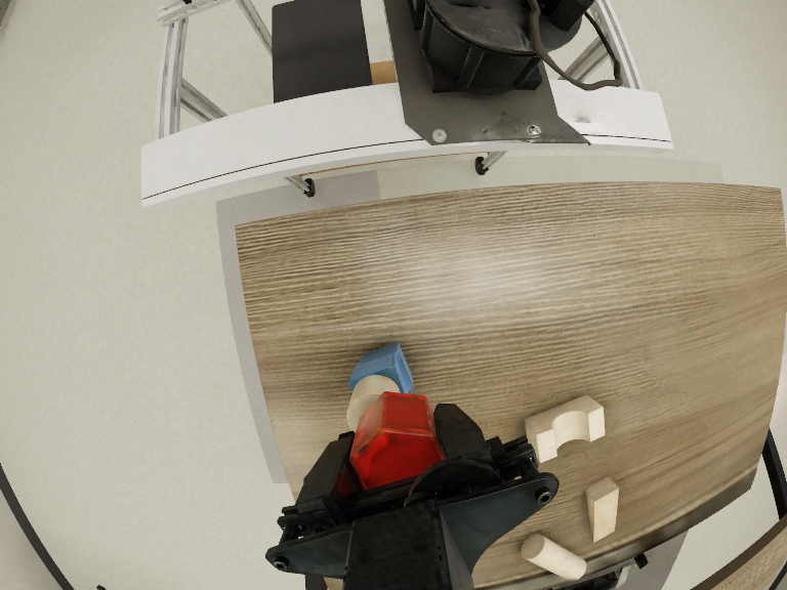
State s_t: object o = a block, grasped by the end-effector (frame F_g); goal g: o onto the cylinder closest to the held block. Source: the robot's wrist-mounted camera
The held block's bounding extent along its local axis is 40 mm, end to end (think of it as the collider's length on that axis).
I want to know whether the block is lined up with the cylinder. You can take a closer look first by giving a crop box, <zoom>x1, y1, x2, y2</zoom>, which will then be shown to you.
<zoom>280, 330, 470, 520</zoom>
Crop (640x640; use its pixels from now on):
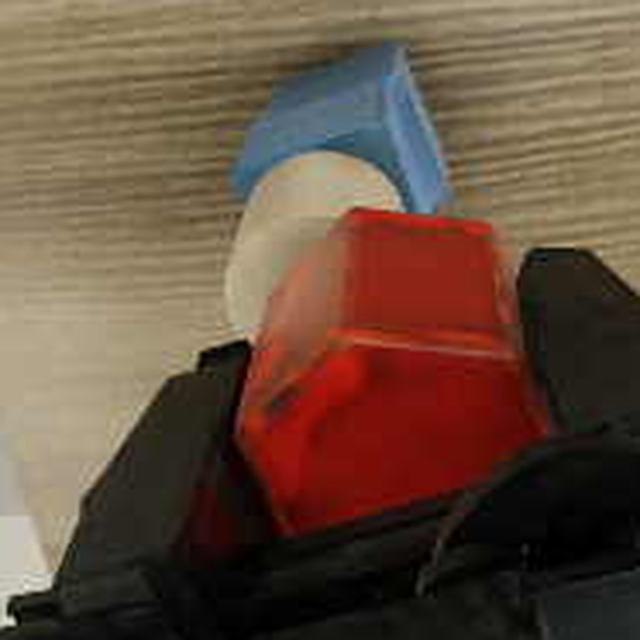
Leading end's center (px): (399,316)
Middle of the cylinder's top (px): (316,299)
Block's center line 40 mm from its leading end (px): (401,460)
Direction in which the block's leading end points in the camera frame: [0.01, -0.11, 0.99]
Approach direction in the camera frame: [0.00, -0.10, 1.00]
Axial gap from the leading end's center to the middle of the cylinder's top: 0.7 mm
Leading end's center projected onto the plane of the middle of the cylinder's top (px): (399,314)
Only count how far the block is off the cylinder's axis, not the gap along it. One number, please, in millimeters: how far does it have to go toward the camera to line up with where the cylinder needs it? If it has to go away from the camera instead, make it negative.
+1.8 mm
